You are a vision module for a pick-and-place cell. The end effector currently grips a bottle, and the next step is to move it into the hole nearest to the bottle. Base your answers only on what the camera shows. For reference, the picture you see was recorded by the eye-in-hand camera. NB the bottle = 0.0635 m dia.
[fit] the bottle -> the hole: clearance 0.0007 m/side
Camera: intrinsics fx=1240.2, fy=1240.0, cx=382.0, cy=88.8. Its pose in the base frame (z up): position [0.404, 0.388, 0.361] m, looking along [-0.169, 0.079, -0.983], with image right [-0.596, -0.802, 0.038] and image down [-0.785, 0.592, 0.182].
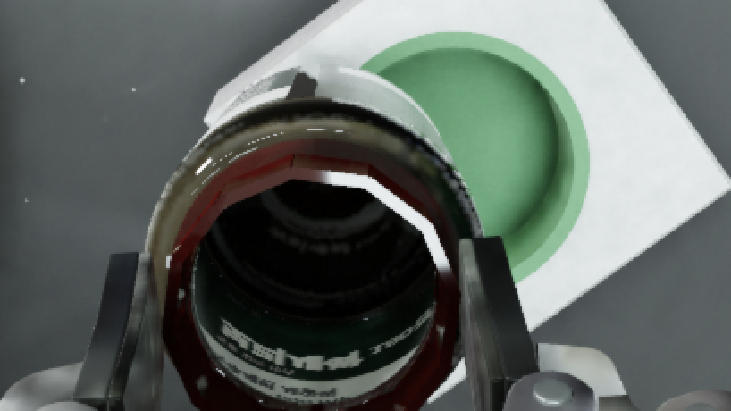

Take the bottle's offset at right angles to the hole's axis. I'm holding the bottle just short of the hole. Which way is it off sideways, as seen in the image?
Left.
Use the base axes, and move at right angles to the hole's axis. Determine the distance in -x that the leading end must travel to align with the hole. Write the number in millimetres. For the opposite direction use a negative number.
+19
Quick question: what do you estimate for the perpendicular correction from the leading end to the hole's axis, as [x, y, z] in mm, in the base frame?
[-19.5, -27.4, 0.0]
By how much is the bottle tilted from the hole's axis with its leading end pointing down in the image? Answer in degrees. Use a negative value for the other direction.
+5
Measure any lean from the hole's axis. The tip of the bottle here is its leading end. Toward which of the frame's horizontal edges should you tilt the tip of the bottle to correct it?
Toward the top edge
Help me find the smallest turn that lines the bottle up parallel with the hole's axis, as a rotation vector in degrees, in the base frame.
[-2, -4, 0]
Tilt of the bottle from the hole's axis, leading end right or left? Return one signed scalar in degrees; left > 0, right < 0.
-1
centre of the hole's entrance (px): (452, 168)
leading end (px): (325, 187)
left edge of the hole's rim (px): (329, 169)
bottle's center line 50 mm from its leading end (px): (320, 230)
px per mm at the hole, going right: 3.8
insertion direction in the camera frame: [-0.04, -0.18, 0.98]
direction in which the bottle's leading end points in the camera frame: [-0.03, -0.10, 0.99]
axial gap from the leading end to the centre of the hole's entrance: 16 mm
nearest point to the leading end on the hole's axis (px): (458, 183)
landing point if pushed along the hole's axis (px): (325, 172)
